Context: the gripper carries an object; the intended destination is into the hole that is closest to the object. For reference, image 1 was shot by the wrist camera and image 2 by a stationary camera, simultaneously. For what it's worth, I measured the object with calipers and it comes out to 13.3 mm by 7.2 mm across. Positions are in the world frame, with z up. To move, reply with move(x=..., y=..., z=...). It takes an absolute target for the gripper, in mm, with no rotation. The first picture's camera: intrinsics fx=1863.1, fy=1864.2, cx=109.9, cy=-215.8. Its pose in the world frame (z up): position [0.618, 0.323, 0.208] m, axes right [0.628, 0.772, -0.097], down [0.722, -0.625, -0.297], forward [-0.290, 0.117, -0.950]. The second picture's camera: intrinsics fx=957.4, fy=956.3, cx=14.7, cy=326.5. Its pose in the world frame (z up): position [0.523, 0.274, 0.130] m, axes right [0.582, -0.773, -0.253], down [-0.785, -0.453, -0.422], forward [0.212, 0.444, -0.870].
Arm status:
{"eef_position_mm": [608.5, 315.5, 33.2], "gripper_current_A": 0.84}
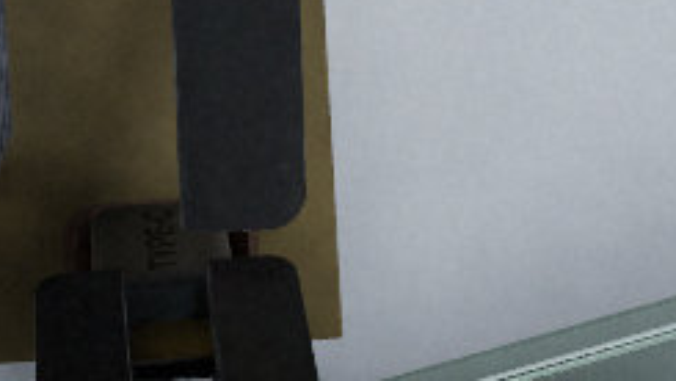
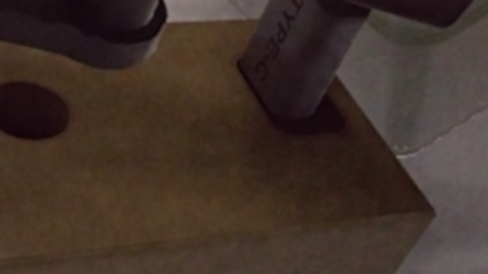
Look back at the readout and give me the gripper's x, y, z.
[608.5, 315.5, 33.2]
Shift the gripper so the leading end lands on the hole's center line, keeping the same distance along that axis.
move(x=611.0, y=314.0, z=31.8)
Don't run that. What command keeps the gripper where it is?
move(x=608.5, y=315.5, z=33.2)
